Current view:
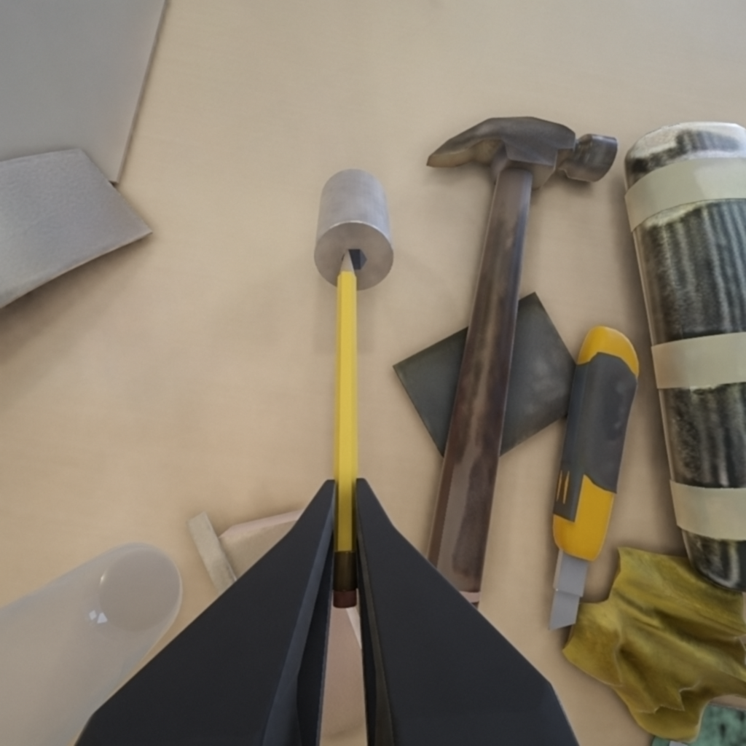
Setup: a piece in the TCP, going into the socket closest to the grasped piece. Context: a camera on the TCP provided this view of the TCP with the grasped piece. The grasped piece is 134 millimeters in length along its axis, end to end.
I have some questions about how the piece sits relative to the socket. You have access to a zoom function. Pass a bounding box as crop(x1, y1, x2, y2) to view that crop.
crop(280, 190, 410, 320)
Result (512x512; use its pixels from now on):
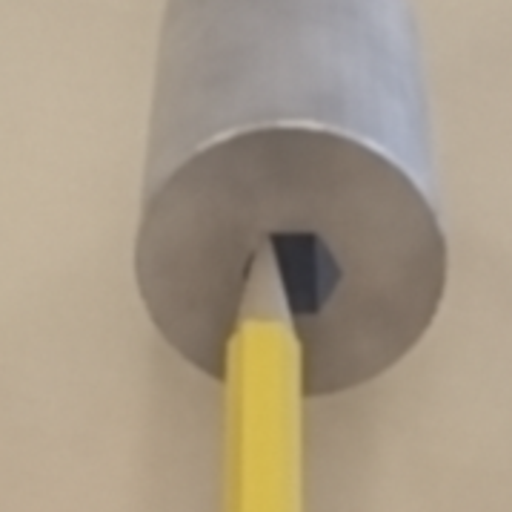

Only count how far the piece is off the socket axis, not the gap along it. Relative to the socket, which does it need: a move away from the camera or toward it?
away

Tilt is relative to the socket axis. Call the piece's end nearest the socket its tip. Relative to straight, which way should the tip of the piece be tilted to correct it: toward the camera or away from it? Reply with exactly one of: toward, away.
away

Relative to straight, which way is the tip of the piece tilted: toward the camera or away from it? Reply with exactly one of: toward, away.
toward

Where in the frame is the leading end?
(264, 231)

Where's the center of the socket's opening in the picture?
(292, 274)

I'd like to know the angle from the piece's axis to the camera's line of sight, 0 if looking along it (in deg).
45

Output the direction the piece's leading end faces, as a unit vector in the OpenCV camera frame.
[-0.03, -0.91, 0.41]

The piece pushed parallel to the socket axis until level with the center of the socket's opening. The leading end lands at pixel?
(264, 220)

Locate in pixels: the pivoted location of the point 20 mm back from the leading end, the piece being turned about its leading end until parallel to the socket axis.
(262, 340)

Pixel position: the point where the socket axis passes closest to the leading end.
(292, 285)

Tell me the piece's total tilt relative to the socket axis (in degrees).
13
